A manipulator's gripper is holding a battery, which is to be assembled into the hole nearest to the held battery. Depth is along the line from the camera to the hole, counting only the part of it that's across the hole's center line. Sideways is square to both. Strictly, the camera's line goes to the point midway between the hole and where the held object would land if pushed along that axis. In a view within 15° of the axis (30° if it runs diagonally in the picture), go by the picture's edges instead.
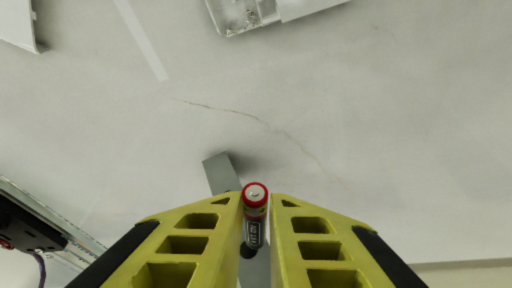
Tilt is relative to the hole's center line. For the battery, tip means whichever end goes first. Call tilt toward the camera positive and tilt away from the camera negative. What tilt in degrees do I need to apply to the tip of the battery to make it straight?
+12°
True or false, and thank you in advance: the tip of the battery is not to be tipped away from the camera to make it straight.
True
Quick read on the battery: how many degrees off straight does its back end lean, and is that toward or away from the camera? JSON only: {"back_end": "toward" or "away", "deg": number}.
{"back_end": "toward", "deg": 12}
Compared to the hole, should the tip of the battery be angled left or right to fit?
Right.
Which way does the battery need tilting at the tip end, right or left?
Right
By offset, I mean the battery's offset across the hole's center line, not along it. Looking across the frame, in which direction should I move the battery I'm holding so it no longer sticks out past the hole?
To the left.
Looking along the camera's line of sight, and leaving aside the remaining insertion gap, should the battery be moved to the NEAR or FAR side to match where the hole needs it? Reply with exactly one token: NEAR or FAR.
FAR
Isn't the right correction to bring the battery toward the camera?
No
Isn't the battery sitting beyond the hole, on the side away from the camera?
No
